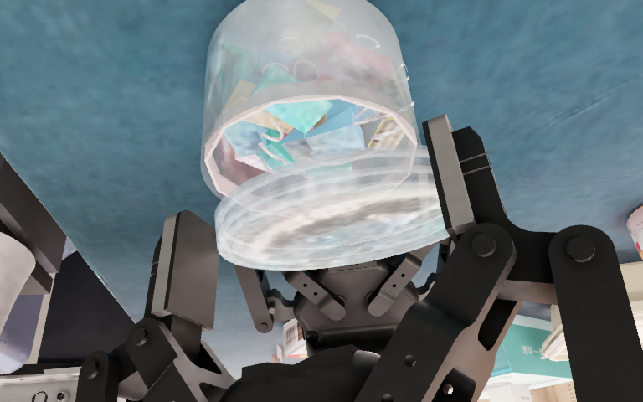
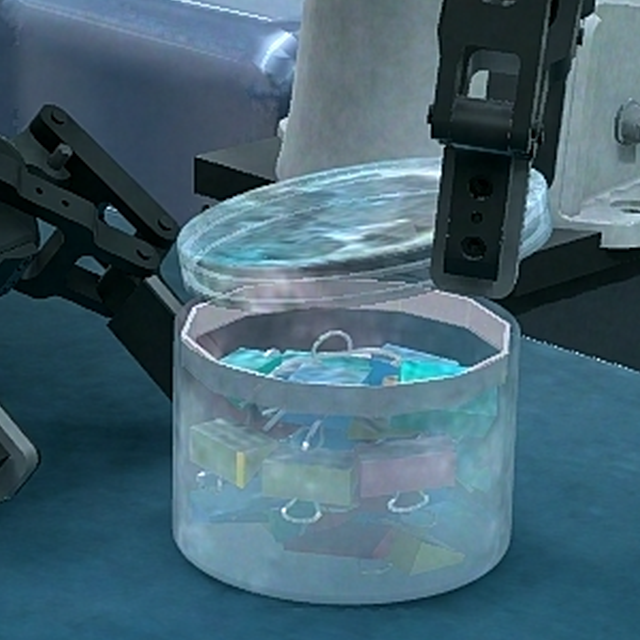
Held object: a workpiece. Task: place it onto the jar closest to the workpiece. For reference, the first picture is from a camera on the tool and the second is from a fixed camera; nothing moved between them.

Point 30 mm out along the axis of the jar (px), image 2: (350, 227)
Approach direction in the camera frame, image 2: [-0.03, 0.95, 0.32]
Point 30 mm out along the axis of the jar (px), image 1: (317, 228)
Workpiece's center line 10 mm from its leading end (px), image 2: (362, 216)
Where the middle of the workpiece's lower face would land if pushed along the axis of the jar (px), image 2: (365, 352)
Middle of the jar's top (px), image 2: (347, 329)
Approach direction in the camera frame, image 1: [-0.07, -0.86, 0.50]
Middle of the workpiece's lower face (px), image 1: (346, 206)
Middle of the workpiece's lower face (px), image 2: (368, 252)

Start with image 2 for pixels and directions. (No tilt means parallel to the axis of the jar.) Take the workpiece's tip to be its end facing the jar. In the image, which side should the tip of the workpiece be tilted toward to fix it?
Left

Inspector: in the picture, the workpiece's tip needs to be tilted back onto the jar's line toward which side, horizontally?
Left
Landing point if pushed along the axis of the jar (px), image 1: (339, 146)

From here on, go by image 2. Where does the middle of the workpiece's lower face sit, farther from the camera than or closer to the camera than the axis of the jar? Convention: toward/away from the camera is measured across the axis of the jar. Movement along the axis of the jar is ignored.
Closer

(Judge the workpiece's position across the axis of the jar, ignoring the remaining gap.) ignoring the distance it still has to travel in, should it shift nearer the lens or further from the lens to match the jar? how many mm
further from the lens, 18.3 mm

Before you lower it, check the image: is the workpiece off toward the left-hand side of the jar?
No
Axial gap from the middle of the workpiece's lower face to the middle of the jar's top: 28.9 mm
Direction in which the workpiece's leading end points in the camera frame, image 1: [-0.15, -0.93, 0.34]
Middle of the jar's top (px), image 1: (312, 168)
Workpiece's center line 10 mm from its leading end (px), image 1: (351, 230)

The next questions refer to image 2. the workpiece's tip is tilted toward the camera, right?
yes

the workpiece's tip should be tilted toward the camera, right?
no

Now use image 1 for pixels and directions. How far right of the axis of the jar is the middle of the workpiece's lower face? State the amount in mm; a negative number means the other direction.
12.7
